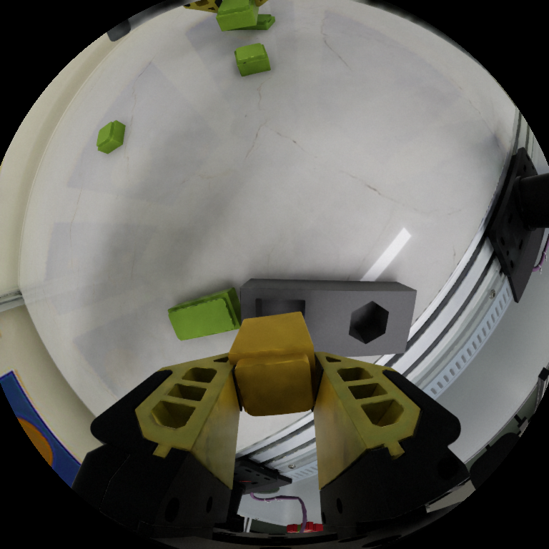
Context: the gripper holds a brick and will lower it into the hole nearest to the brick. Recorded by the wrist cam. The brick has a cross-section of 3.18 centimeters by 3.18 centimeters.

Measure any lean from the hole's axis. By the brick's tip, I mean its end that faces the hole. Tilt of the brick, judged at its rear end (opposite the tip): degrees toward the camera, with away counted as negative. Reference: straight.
2°

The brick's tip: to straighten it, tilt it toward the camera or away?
Toward, by 2°.

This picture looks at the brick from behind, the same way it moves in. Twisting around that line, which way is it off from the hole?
Counterclockwise.

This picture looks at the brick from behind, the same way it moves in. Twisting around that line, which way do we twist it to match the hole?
Clockwise.

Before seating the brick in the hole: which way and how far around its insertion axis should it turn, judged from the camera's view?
clockwise 9°

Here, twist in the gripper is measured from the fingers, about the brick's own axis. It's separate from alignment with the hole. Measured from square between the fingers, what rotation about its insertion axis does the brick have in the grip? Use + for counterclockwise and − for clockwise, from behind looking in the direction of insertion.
10°

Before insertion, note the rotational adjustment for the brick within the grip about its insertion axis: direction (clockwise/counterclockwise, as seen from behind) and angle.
Clockwise, 10°

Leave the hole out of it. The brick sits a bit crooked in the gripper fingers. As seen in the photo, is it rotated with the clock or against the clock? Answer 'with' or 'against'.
against

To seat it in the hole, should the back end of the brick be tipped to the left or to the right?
left
